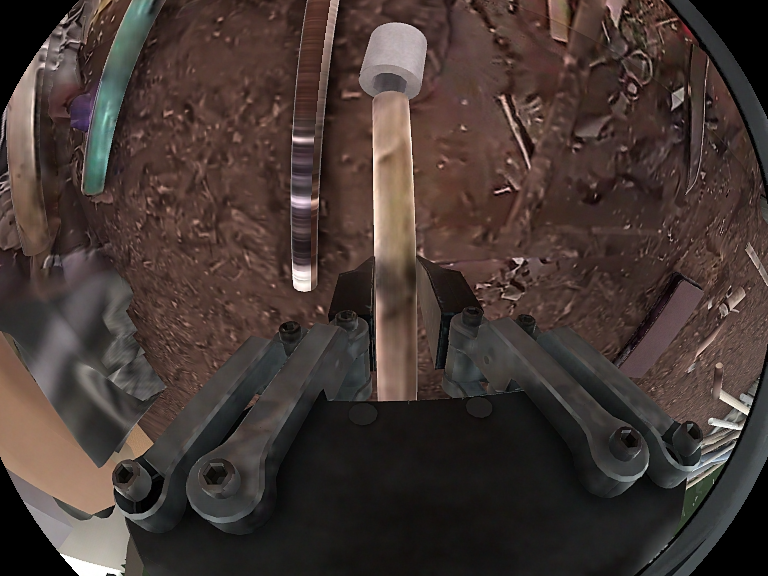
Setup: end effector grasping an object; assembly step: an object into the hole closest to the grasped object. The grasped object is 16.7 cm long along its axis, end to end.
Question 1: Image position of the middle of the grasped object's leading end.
(390, 101)
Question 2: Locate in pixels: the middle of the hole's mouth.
(389, 84)
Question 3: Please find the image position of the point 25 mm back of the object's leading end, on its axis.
(392, 141)
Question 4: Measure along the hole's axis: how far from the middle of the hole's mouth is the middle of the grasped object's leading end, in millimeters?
11.3 mm
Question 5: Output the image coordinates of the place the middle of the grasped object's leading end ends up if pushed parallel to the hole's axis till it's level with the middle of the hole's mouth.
(393, 85)
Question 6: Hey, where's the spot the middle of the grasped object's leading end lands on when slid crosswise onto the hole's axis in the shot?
(386, 100)
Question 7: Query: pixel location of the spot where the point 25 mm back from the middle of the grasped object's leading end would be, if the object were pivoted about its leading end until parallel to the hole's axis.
(383, 141)
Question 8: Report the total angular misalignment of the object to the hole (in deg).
10
